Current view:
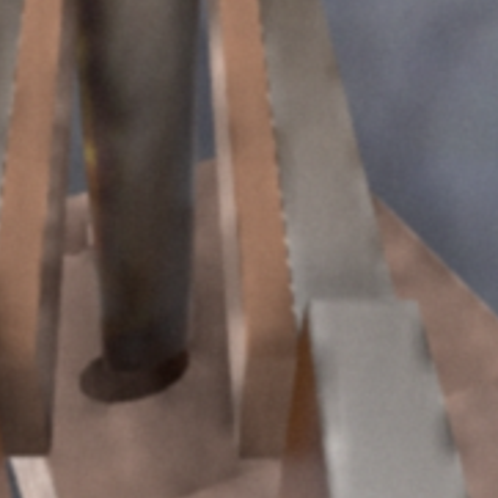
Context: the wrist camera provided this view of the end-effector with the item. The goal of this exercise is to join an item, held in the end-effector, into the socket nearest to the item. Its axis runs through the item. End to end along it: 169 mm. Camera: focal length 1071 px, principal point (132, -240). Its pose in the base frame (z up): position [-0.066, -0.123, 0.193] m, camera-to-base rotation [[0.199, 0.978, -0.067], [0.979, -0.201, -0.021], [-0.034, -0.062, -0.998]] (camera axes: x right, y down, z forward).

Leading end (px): (147, 352)
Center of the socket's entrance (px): (134, 370)
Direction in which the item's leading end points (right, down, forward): [0.02, 0.92, 0.40]
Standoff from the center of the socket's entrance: 2.8 mm
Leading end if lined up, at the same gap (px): (133, 350)
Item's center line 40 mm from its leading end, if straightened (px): (130, 33)

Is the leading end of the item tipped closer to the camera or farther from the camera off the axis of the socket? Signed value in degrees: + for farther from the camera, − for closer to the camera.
10.8

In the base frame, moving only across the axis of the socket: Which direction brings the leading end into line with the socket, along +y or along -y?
-y

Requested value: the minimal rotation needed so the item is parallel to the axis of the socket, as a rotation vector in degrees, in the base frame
[-1, -11, 2]

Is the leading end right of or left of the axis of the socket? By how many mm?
Right, 1.6 mm

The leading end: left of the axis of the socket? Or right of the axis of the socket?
Right

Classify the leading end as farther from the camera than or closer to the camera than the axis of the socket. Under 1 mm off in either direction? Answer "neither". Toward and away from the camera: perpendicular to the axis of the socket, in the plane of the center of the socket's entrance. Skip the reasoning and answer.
neither

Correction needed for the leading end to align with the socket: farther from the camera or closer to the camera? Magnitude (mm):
Farther, 0.5 mm

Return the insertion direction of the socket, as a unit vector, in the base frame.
[0.95, -0.15, -0.28]

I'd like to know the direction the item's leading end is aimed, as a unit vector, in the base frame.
[0.87, -0.18, -0.45]
